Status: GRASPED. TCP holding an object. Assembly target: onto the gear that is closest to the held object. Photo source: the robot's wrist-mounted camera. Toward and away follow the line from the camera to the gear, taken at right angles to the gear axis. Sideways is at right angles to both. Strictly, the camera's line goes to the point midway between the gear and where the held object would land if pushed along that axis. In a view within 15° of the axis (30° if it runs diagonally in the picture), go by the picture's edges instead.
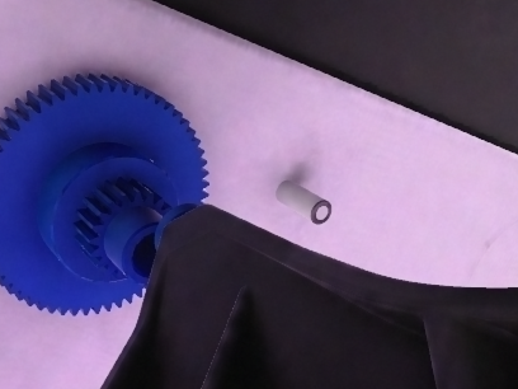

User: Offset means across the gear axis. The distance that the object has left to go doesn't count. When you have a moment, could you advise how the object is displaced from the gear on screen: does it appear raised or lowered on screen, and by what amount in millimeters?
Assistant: Raised, 7.7 mm
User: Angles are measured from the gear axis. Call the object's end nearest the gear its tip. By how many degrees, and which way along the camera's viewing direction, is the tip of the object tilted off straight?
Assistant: 4° away from the camera
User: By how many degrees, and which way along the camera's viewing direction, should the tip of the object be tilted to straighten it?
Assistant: 4° toward the camera
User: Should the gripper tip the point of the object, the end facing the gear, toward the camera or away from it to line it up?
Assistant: Toward the camera
